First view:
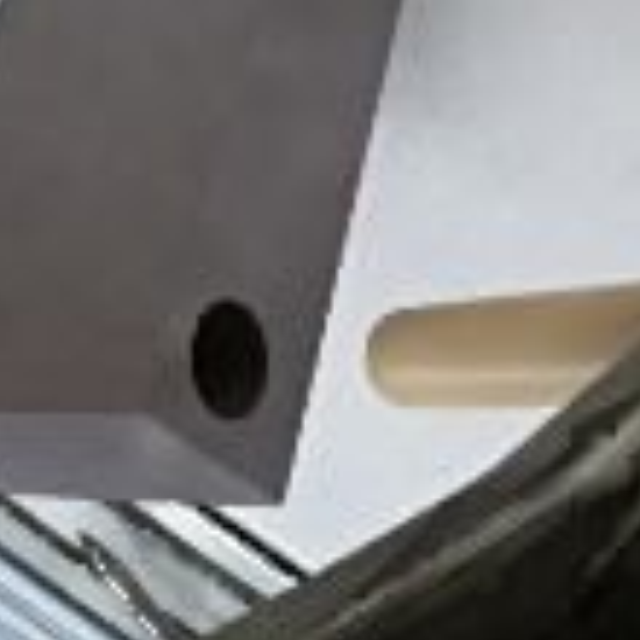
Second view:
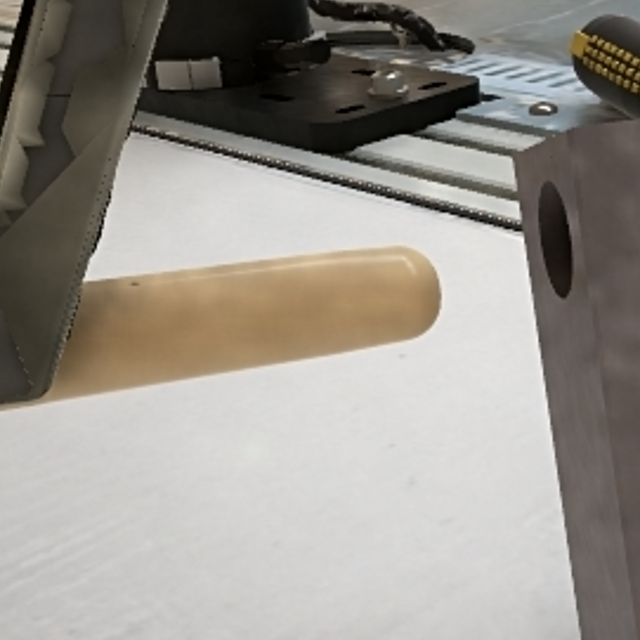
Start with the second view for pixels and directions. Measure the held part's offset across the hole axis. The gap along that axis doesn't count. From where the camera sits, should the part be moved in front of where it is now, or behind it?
in front
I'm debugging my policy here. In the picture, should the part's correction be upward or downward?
Upward
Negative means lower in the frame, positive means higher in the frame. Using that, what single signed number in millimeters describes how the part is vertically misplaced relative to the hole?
-3 mm
